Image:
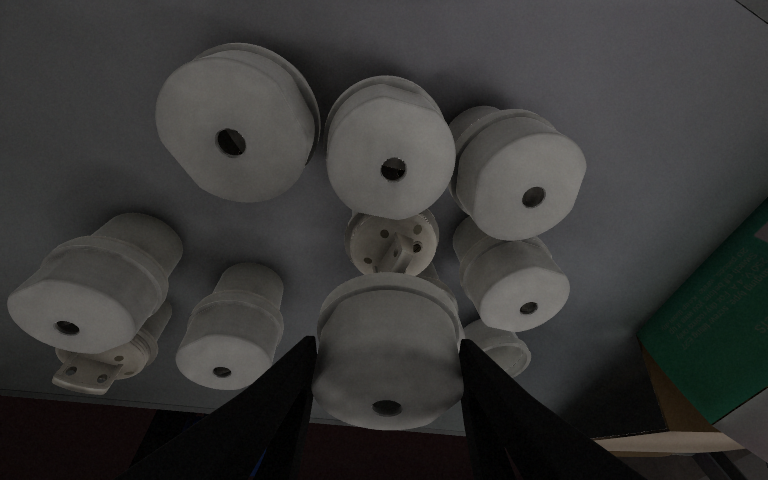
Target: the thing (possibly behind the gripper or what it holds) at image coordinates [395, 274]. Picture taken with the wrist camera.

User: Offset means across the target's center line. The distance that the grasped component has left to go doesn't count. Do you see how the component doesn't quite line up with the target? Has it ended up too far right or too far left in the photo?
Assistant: It's ended up too far left.
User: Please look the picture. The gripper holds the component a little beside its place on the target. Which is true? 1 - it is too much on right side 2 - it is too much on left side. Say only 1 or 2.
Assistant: 2
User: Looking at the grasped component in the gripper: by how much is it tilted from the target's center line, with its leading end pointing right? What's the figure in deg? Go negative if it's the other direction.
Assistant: 7.0
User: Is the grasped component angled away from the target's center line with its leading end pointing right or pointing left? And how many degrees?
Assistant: right, 7.0°
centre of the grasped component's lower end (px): (388, 323)
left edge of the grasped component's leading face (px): (321, 328)
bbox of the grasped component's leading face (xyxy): [320, 271, 457, 364]
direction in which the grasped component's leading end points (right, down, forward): [0.02, -0.57, 0.82]
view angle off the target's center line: 41.1°
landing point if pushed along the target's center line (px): (381, 276)
